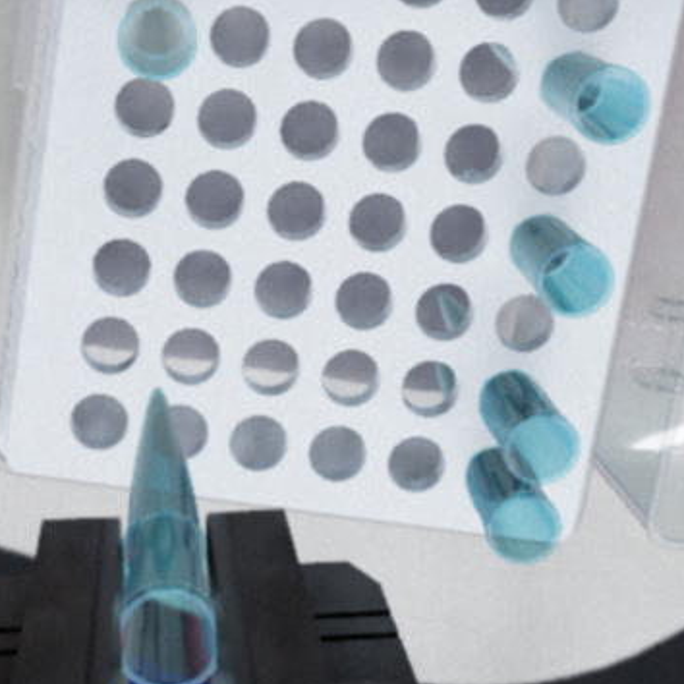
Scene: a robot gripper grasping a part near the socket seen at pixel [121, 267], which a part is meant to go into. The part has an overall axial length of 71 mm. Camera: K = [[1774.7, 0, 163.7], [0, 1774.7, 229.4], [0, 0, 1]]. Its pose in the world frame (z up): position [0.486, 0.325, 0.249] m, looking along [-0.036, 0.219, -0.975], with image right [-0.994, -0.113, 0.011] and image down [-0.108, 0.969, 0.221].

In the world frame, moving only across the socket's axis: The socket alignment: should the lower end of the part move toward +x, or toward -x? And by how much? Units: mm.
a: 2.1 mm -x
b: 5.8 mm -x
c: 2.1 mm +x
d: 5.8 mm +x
d

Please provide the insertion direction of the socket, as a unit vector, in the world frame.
[0.00, 0.00, -1.00]

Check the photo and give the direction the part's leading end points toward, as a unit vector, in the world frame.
[0.00, 0.03, -1.00]

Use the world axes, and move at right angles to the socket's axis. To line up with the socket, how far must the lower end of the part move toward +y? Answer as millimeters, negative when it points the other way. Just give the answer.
-10.9

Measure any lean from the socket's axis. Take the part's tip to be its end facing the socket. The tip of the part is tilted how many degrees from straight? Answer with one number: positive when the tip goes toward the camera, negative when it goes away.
-2°

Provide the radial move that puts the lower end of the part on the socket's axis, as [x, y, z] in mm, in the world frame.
[5.8, -10.9, 0.0]

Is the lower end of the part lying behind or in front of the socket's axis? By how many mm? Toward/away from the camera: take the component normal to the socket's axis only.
behind, 11.4 mm
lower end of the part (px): [157, 392]

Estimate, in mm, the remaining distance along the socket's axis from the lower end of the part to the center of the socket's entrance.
Can't tell exactly from nearly end-on: roughly 0 to 24 mm. A look from the side would help.
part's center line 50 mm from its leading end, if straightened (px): [161, 559]
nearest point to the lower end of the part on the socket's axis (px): [119, 301]
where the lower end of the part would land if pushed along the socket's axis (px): [156, 352]
